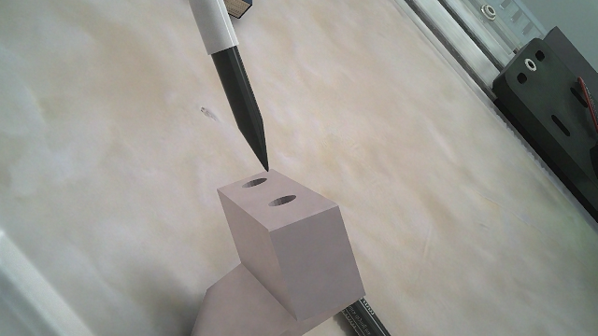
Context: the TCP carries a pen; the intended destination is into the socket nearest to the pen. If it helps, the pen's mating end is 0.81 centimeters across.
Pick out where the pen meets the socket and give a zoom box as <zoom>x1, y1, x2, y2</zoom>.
<zoom>210, 60, 390, 240</zoom>
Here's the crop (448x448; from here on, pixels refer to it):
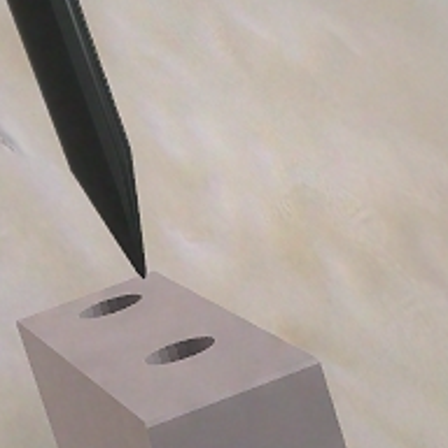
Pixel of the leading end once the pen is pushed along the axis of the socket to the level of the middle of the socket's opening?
(163, 337)
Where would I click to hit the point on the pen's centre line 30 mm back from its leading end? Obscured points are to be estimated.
(61, 52)
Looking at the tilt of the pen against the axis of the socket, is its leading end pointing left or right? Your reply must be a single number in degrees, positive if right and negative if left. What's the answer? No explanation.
2
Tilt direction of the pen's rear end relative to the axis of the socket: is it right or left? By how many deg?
left, 2 degrees
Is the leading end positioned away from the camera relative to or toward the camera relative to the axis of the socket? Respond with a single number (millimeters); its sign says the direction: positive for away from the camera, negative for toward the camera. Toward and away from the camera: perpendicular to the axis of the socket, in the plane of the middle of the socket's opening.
9.3
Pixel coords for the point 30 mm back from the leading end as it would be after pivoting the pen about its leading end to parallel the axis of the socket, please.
(70, 50)
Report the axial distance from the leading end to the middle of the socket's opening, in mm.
7.8 mm
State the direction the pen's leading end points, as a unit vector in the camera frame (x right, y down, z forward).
[0.33, 0.93, 0.15]
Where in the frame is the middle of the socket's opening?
(179, 350)
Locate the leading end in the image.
(144, 279)
